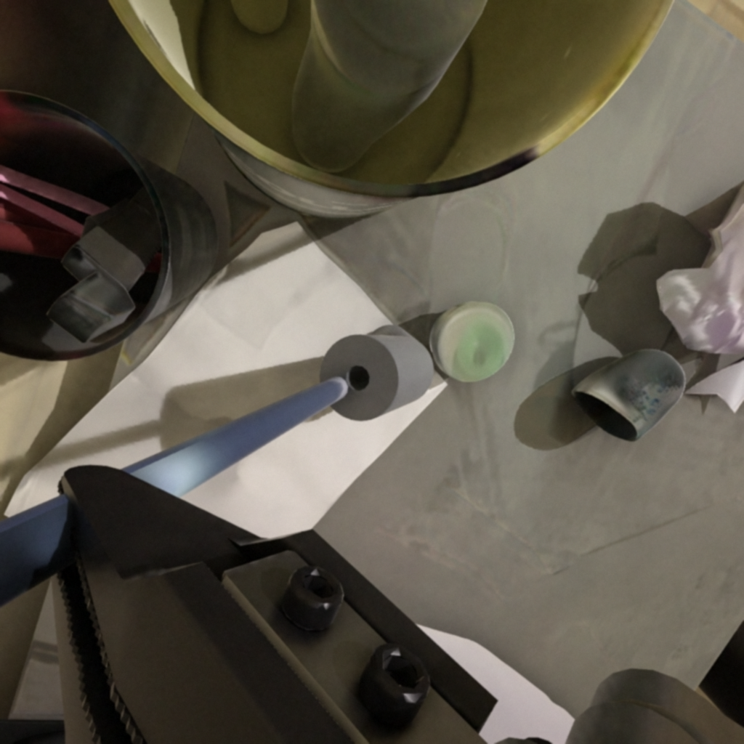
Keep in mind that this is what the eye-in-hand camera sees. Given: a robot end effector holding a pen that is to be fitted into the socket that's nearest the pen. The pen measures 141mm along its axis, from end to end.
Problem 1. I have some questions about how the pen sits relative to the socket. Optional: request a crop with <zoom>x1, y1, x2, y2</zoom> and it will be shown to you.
<zoom>270, 320, 390, 440</zoom>
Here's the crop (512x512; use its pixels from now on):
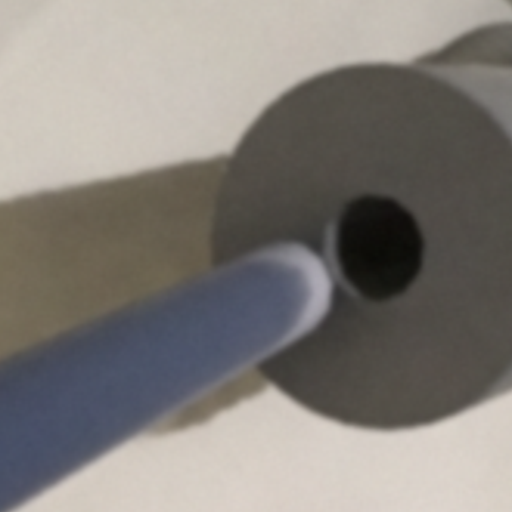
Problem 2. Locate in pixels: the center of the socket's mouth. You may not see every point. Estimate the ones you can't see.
(373, 248)
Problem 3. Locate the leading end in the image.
(287, 287)
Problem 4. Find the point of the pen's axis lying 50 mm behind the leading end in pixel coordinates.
(66, 401)
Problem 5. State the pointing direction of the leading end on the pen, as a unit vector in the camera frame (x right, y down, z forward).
[0.22, -0.12, 0.97]
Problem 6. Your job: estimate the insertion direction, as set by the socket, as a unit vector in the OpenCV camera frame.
[0.36, -0.06, 0.93]
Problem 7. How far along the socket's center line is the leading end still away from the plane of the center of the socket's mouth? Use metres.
0.002 m
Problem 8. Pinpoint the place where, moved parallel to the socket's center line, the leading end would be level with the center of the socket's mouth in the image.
(294, 285)
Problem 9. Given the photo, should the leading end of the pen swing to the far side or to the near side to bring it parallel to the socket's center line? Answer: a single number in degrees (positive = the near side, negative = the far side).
+7
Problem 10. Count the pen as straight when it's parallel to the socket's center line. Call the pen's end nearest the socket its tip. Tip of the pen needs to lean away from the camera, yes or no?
No
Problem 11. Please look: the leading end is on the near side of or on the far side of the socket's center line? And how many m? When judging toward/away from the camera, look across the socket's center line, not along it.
far side, 0.008 m
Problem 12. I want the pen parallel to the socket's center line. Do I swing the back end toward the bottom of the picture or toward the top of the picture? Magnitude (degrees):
up, 5°
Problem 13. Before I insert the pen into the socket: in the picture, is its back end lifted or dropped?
Dropped
